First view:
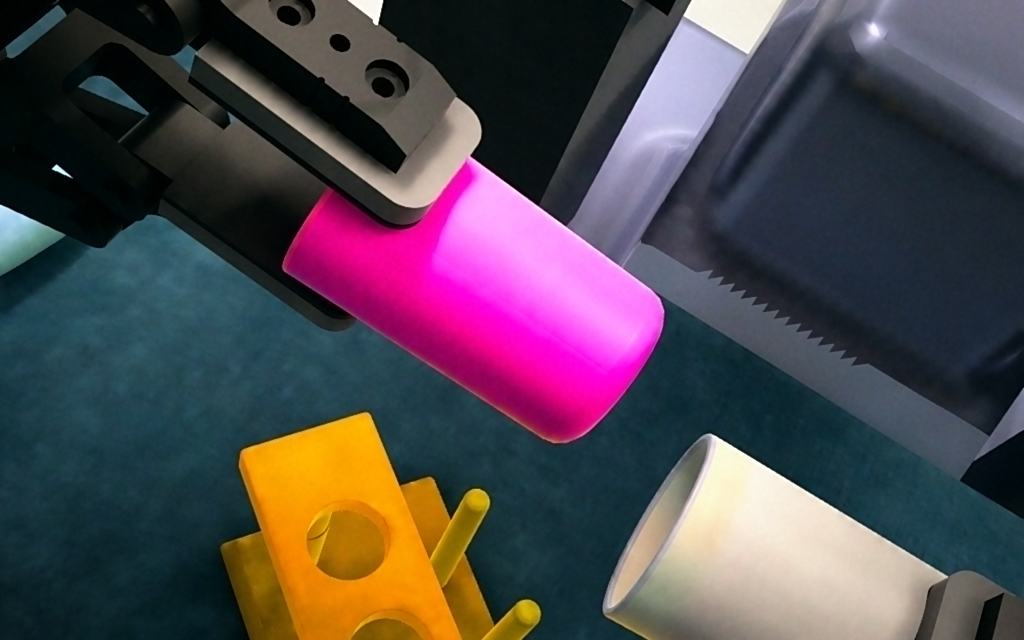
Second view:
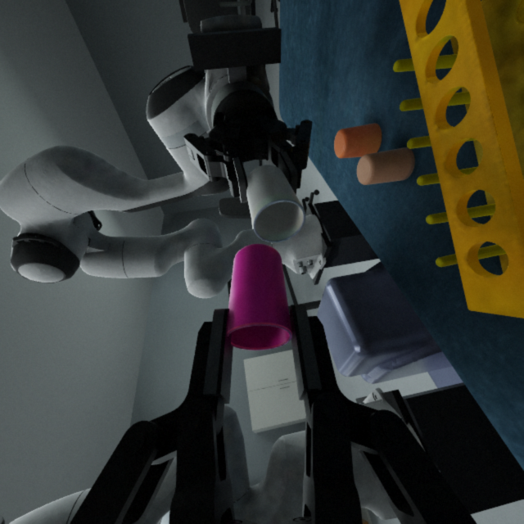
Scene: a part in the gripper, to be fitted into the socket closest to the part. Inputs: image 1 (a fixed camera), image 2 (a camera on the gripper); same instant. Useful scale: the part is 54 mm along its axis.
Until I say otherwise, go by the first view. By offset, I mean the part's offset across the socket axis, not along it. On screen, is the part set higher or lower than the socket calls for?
higher
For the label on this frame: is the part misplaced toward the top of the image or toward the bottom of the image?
Top
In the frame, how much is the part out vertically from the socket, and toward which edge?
17.2 mm, toward the top edge
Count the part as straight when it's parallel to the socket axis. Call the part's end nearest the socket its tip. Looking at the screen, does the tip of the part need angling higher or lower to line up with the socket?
Higher
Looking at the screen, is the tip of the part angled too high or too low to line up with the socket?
Too low
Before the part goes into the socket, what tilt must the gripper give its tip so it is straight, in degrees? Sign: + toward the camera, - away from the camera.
+7°
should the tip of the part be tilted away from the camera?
no
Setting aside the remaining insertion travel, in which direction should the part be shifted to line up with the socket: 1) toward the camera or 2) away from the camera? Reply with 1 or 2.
2
